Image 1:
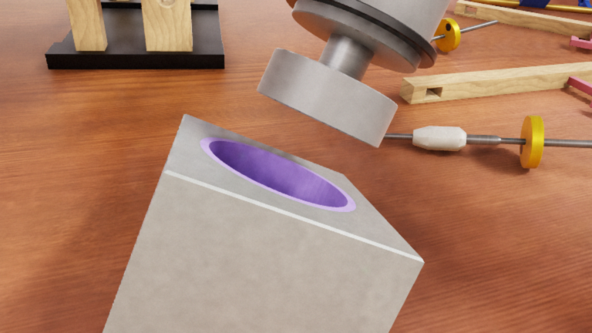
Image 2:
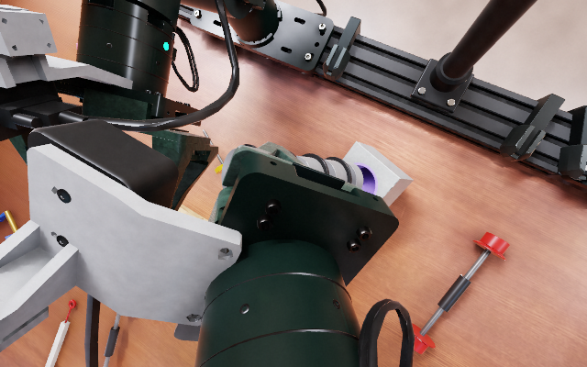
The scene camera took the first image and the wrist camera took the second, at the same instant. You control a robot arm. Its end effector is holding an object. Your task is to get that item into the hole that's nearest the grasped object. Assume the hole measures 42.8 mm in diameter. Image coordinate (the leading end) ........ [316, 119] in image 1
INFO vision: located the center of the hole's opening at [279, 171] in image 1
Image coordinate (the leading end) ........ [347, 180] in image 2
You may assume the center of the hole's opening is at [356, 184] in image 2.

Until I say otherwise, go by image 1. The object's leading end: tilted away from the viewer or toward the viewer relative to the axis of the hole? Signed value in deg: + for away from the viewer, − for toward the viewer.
-4
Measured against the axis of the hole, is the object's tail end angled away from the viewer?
yes
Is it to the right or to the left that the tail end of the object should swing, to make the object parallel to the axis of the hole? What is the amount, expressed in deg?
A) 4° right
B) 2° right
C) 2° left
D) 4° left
C
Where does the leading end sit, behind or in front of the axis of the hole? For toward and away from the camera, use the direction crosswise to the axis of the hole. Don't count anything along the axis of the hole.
in front
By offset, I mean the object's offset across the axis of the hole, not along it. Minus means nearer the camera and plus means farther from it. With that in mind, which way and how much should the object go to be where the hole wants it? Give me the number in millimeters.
+1.7 mm
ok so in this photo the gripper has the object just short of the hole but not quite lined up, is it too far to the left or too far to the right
too far to the right
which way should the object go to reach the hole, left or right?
left
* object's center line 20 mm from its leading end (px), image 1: [348, 53]
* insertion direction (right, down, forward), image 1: [-0.39, 0.90, 0.19]
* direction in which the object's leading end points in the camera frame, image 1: [-0.43, 0.90, 0.12]
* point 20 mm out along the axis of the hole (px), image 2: [346, 184]
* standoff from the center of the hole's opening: 18.1 mm
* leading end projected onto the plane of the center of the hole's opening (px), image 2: [355, 181]
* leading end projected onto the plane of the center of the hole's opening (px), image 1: [291, 178]
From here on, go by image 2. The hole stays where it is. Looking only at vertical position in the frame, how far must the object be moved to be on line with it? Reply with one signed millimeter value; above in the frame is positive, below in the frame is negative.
-4.0 mm
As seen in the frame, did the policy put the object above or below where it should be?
Above
